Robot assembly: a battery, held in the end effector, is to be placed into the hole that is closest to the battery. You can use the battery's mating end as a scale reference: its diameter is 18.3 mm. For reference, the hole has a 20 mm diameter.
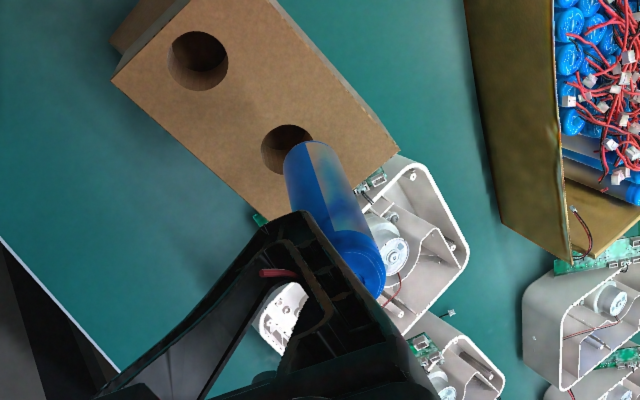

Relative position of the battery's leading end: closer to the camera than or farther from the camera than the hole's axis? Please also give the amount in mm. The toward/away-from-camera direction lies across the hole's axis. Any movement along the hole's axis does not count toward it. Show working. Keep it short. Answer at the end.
Leading end at (310,165), hole at (287,150)
Gap along the axis ≈ 25.4 mm
Pushed straight in, it lands at (300,136)
Its miss has a component of 9.6 px closer to the camera
Scale that way ≈ 2.54 px/mm
Offset = 9.6 / 2.54 = 3.8 mm
Answer: Closer, 3.8 mm

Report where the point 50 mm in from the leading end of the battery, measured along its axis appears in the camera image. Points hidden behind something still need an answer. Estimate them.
(337,248)

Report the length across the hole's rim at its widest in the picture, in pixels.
55 px

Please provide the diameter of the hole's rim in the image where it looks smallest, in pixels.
50 px

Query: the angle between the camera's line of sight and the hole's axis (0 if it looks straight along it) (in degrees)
24 degrees

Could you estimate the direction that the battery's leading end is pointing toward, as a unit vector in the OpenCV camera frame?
[-0.15, -0.46, 0.88]

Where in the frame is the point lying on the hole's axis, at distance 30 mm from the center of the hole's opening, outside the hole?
(297,187)

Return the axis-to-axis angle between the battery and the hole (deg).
1 degree
